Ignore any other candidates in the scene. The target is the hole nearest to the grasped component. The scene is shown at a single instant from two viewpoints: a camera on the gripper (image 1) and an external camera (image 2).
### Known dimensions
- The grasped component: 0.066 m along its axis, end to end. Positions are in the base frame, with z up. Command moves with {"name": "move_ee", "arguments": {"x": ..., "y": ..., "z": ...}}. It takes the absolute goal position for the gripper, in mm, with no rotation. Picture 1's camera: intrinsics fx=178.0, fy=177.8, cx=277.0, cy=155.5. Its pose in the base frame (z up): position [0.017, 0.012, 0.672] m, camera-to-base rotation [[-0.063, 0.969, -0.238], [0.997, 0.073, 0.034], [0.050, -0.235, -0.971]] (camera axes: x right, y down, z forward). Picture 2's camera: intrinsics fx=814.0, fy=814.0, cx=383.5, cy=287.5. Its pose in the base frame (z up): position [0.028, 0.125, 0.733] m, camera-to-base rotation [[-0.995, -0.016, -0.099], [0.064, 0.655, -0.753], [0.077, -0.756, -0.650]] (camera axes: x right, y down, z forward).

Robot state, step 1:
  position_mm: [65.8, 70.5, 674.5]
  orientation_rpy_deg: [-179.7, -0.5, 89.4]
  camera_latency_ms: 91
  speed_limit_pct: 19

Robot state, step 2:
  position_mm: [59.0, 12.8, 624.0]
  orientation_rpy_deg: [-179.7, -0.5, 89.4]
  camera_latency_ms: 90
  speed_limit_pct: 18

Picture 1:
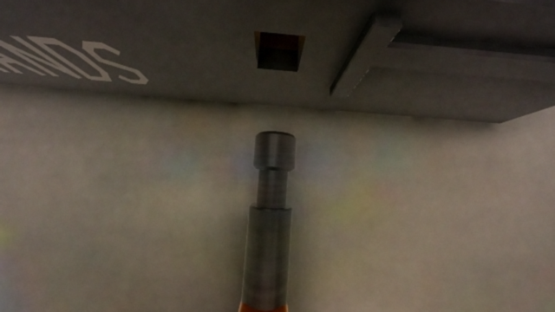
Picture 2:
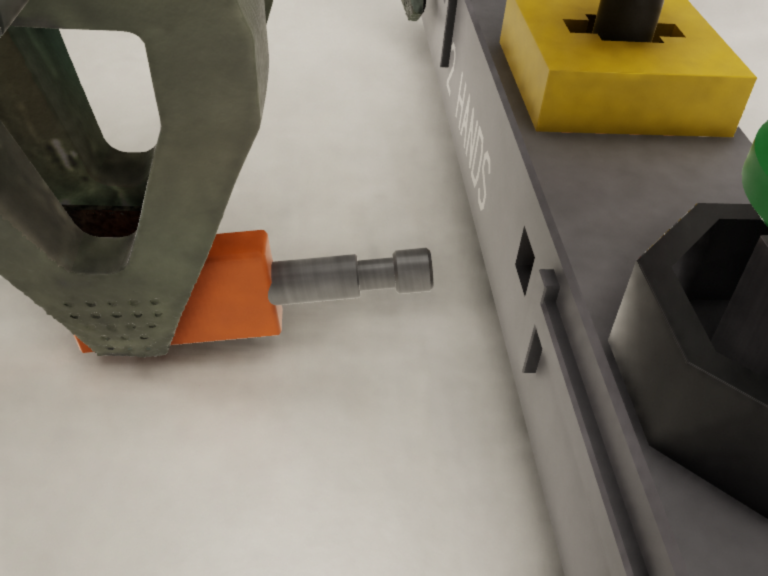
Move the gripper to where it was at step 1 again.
{"name": "move_ee", "arguments": {"x": 65.8, "y": 70.5, "z": 674.5}}
